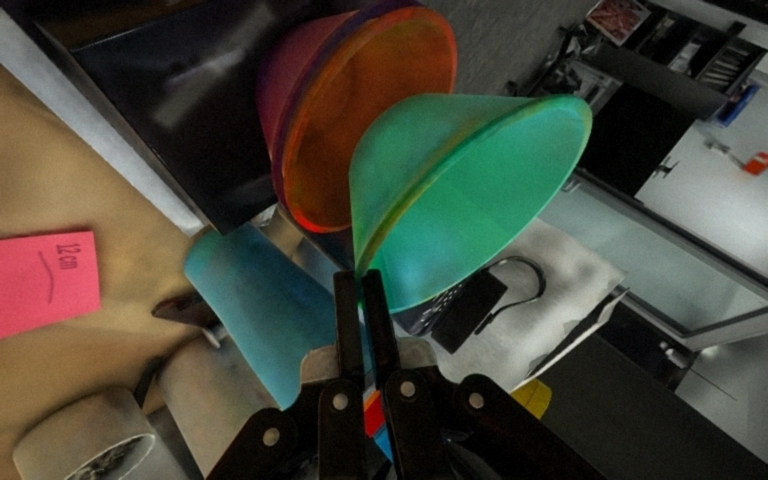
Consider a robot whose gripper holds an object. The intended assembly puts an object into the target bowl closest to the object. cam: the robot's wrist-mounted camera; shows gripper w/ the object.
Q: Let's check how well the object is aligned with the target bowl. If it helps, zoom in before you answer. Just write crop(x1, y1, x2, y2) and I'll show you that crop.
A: crop(180, 0, 550, 370)
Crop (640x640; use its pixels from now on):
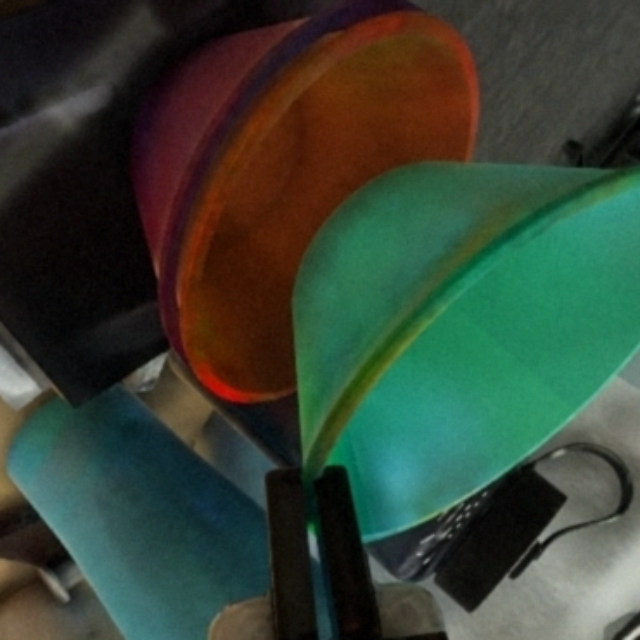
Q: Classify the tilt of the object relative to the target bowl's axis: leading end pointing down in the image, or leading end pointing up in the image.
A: Up
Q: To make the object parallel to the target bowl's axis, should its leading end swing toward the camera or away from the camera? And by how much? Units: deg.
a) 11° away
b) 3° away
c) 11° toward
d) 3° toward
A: c
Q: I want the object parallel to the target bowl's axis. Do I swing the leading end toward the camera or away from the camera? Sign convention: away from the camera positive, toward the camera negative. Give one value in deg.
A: -11
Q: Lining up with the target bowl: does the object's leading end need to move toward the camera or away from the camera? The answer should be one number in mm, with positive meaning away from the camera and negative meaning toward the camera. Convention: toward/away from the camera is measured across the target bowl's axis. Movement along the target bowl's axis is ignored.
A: 0.2
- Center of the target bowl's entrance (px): x=349, y=243
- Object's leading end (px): x=384, y=262
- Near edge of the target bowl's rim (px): x=242, y=167
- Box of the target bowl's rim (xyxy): [198, 34, 470, 391]
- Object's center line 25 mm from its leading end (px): x=435, y=316
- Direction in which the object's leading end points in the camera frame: [-0.54, -0.71, 0.45]
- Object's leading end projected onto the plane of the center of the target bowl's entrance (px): x=351, y=238
